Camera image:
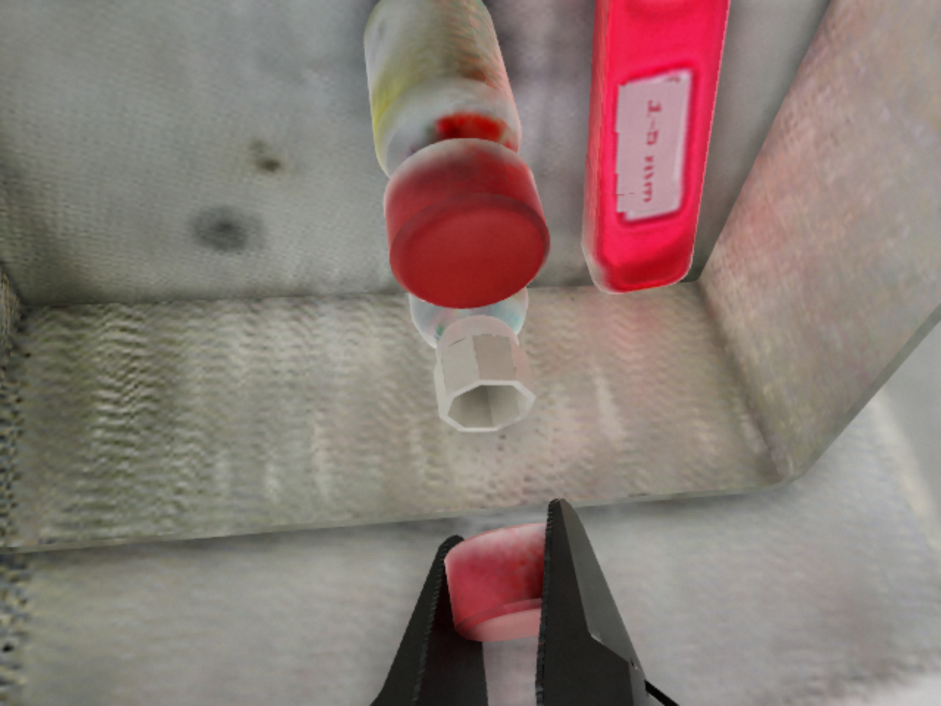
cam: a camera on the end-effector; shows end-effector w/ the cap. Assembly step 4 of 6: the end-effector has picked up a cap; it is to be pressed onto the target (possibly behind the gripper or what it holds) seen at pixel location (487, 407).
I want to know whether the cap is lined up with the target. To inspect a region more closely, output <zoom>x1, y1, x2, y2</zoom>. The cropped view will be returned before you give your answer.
<zoom>290, 306, 690, 706</zoom>
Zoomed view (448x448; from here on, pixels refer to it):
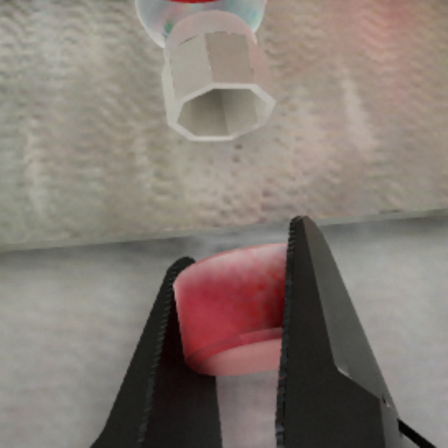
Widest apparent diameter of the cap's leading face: 150 px
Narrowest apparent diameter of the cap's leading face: 45 px
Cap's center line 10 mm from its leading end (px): (260, 336)
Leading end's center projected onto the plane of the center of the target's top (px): (223, 134)
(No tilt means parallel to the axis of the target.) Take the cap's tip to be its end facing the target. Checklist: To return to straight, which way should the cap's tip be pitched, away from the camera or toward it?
The tip should be pitched 6° away from the camera.
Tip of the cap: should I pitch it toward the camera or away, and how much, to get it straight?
Away, 6°
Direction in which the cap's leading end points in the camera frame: [-0.16, -0.85, 0.51]
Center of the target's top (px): (221, 113)
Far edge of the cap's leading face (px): (251, 290)
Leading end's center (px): (247, 269)
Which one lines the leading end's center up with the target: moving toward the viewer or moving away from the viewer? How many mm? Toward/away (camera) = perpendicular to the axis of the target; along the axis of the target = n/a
Toward, 6.6 mm
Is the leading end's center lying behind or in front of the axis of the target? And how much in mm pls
Behind, 6.6 mm
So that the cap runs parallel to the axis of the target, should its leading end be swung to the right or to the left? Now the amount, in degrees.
Right, 1°
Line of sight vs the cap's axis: 73°
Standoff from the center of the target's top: 24.2 mm
